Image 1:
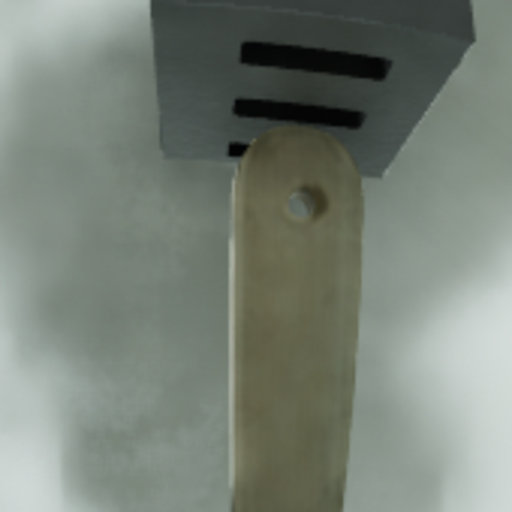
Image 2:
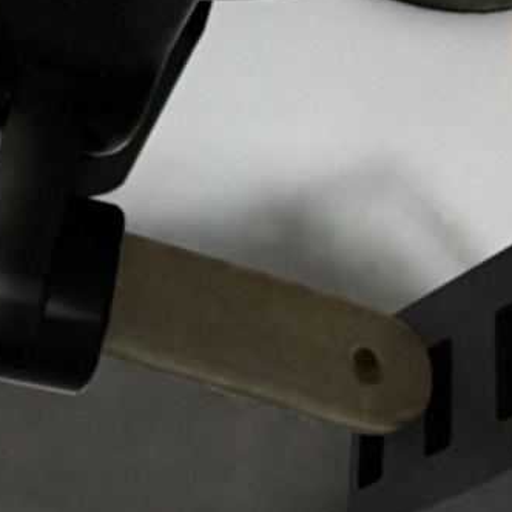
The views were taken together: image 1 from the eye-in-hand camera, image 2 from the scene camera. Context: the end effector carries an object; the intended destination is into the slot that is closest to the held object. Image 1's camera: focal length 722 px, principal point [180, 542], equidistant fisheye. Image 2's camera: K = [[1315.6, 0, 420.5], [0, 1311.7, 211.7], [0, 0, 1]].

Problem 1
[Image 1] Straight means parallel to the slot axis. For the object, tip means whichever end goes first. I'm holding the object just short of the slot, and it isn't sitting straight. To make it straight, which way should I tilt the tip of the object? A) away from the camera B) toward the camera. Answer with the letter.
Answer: A
